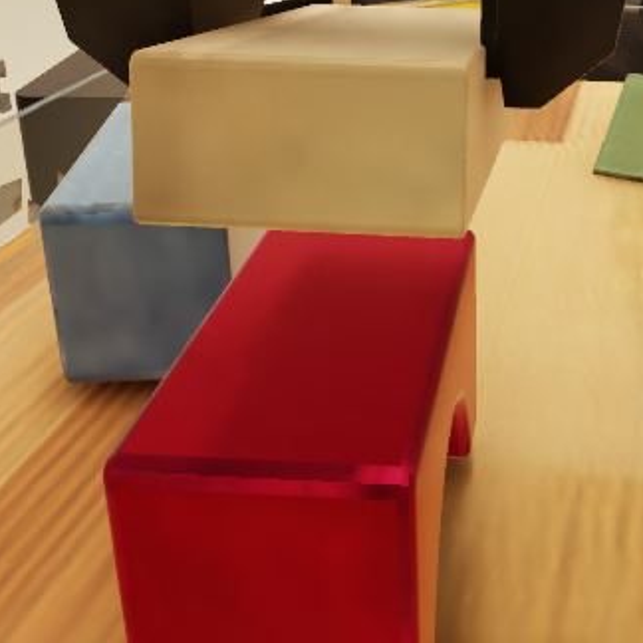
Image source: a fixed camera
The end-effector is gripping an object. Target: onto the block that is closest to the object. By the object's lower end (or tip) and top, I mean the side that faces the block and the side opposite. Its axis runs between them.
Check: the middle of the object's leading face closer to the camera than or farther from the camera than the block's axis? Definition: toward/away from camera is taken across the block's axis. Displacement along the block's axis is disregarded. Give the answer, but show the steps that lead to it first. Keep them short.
Lower end at [370, 158], block at [325, 319]
Gap along the axis ≈ 21.7 mm
Pushed straight on, it lands at [377, 349]
Its miss has a component of 33.4 px closer to the camera
Scale that way ≈ 4.18 px/mm
Offset = 33.4 / 4.18 = 8.0 mm
Answer: closer

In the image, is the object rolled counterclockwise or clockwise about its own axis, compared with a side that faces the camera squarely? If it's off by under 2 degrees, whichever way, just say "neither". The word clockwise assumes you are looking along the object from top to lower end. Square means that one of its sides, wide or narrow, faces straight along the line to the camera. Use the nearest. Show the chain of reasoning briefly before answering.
Across its lower end, its midline runs from [246, 153] to [495, 163]
Square to the camera, that would run from [241, 157] to [495, 158]
So it's rolled about 11° clockwise
Answer: clockwise

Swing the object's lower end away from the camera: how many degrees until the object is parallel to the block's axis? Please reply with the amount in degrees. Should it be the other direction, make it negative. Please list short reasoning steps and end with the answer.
Lower end at [370, 158]
10 mm back along its center line: [370, 58]
If it were straight, that would be at [366, 60]
The difference has a component of 3.1 px farther from the camera
At about 2.46 px/mm, that's 3.1 / 2.46 = 1.3 mm
Its top leans asin(1.3 / 10) = 7° that way, so its lower end points closer to the camera
Answer: +7

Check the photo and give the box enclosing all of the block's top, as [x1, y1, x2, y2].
[91, 217, 478, 481]

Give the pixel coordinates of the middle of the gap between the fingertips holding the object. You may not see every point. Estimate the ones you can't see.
[364, 73]

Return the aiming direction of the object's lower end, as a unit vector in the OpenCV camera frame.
[-0.02, 0.97, 0.24]

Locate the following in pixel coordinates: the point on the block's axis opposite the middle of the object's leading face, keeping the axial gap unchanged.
[314, 136]

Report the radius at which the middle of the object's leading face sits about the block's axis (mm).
9.7 mm
